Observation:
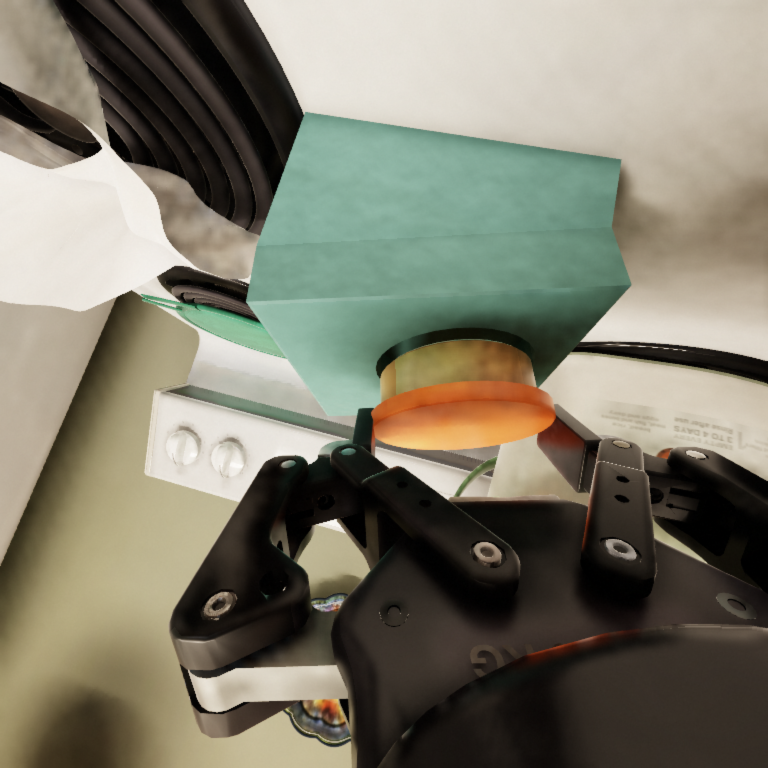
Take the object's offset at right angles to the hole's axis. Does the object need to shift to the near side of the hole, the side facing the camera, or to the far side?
near
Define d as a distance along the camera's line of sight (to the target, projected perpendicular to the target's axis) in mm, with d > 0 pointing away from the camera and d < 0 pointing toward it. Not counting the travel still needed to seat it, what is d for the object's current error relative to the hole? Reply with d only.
4
